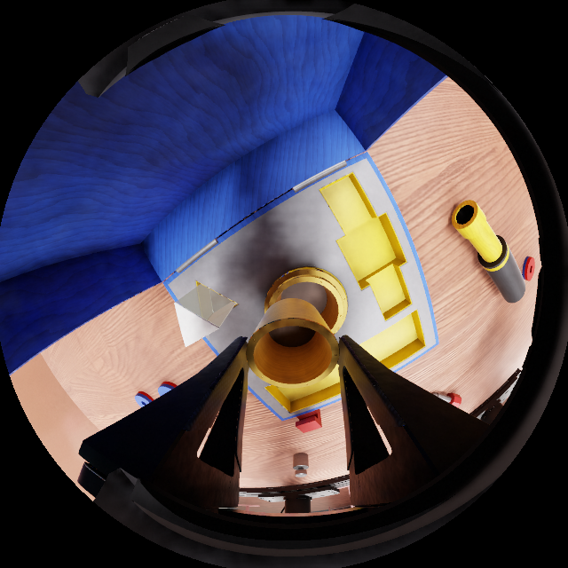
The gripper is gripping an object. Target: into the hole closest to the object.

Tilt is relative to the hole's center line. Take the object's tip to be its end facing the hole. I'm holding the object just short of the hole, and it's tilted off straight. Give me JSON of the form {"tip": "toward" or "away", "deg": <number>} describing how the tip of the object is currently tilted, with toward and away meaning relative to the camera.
{"tip": "toward", "deg": 3.6}
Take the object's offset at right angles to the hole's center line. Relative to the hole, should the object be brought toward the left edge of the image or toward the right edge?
It should be brought toward the right edge.
